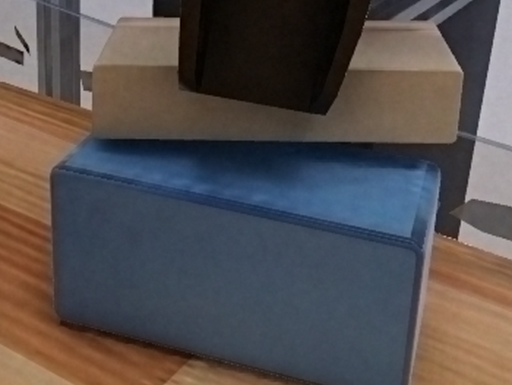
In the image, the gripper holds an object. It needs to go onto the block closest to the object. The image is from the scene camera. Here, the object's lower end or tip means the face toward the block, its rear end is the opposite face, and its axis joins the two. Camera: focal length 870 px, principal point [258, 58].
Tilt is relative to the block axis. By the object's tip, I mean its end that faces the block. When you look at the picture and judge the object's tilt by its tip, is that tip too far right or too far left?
The tip is too far right.

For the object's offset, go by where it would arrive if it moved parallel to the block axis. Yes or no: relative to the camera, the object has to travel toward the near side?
Yes

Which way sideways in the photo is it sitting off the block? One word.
right

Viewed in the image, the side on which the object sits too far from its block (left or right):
Right

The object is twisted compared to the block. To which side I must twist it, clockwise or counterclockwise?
Clockwise
